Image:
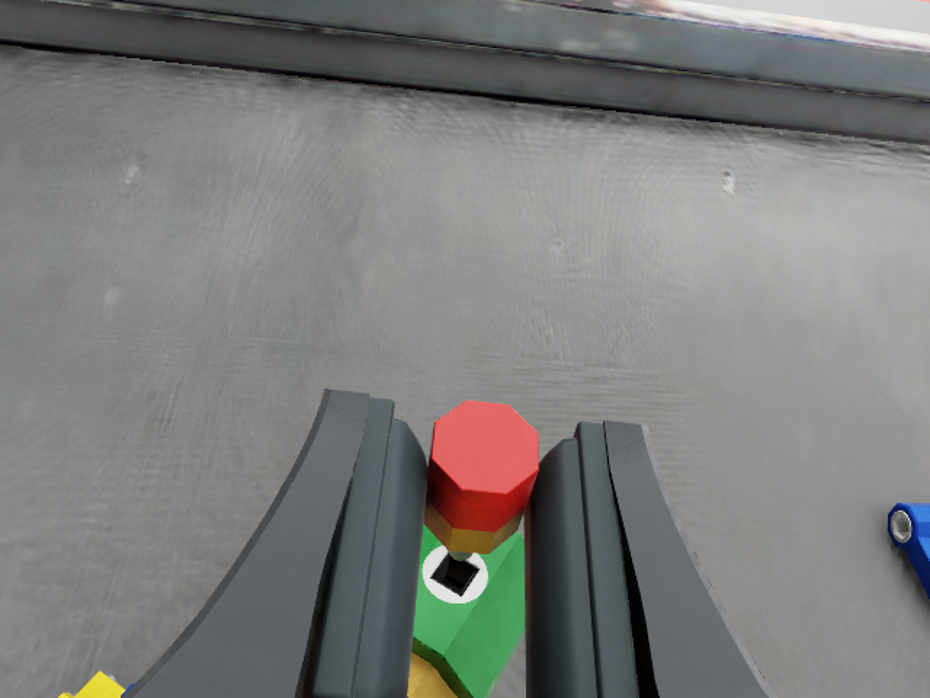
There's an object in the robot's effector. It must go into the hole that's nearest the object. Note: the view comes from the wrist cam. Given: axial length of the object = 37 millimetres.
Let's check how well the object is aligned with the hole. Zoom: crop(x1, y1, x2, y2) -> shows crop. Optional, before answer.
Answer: crop(270, 400, 540, 670)
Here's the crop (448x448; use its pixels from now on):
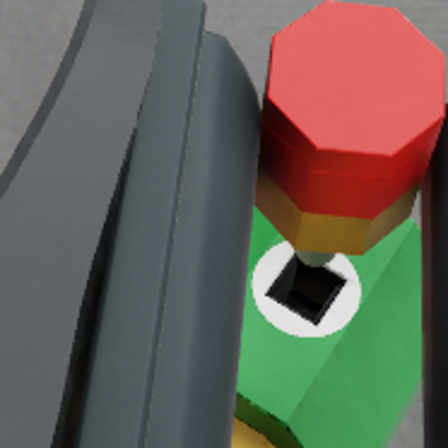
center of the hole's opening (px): [306, 286]
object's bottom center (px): [314, 252]
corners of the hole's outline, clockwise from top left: [297, 252], [344, 280], [316, 322], [268, 293]
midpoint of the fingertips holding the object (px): [344, 87]
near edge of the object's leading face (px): [309, 271]
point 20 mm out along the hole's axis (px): [330, 190]
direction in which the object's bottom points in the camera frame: [-0.11, 0.63, 0.77]
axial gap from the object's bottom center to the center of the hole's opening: 11.9 mm
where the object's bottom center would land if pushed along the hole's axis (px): [300, 307]
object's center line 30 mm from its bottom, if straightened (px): [355, 83]
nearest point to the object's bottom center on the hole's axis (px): [320, 231]
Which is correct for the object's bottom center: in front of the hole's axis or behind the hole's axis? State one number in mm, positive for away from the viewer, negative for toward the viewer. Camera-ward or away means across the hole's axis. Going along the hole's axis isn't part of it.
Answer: -2.9
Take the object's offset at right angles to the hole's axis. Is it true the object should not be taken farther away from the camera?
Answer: No
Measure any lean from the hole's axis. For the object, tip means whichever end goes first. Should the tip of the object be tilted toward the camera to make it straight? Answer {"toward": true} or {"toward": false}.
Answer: {"toward": true}
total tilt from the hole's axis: 7 degrees
